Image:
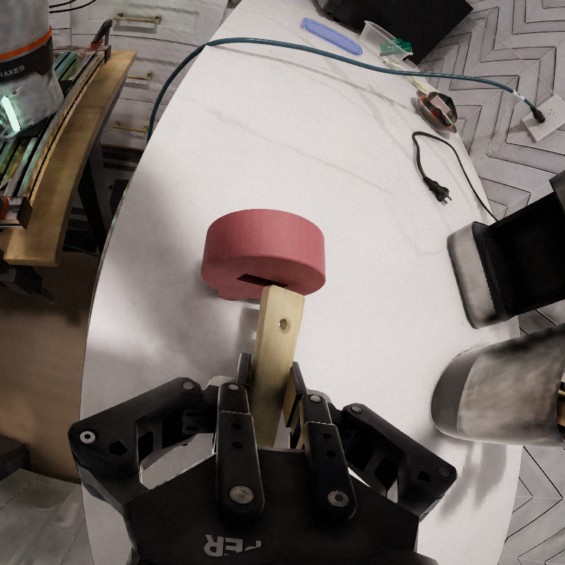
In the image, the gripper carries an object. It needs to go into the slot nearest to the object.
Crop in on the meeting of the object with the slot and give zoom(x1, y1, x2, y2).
zoom(160, 260, 370, 470)
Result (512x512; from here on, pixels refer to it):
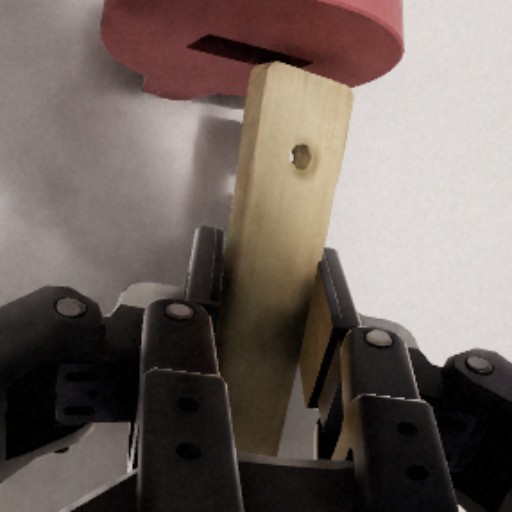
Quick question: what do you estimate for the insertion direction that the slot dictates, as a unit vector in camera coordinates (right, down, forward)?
[0.03, -0.94, 0.34]
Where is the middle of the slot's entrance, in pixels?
x=251, y=55
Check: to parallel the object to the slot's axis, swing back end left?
No
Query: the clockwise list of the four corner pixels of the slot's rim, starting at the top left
x=184, y=47, x=208, y=33, x=315, y=62, x=288, y=73
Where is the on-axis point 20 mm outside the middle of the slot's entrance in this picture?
x=246, y=140
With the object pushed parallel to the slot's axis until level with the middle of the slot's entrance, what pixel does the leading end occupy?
x=305, y=60
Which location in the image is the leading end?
x=305, y=74
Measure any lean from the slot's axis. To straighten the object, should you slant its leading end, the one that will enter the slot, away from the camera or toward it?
away
